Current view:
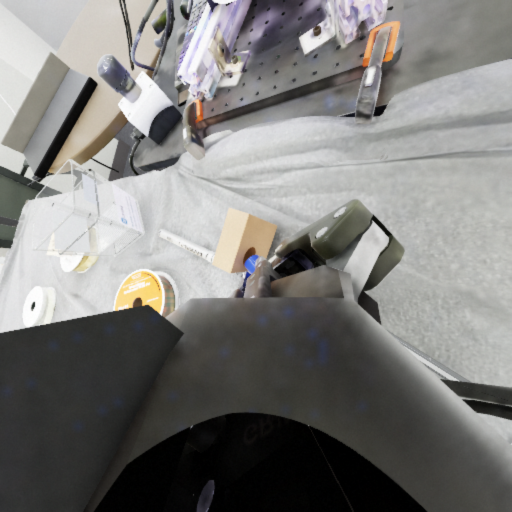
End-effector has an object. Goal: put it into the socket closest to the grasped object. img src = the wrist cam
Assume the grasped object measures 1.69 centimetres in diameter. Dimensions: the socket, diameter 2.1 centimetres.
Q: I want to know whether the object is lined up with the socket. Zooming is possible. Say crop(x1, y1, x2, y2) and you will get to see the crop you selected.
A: crop(210, 200, 310, 300)
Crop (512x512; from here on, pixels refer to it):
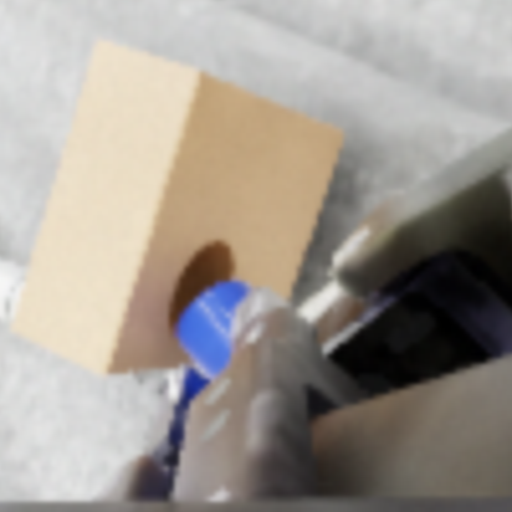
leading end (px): x=214, y=313
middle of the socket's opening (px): x=202, y=292
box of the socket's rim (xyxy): [169, 241, 233, 343]
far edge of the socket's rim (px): x=225, y=302
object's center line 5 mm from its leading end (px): x=229, y=331
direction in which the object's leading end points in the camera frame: [-0.56, -0.66, 0.50]
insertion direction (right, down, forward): [-0.82, -0.35, 0.45]
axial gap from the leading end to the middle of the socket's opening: 5.5 mm
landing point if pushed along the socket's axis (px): x=190, y=302
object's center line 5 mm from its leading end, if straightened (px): x=236, y=323
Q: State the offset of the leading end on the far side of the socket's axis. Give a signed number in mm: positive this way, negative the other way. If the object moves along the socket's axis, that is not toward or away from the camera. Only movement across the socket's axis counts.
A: -2.7
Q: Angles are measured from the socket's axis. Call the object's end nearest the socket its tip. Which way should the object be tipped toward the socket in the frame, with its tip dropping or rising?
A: dropping
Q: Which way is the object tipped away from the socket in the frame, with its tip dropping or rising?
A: rising
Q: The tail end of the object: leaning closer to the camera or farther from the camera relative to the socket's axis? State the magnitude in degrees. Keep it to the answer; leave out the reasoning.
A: 5 degrees closer
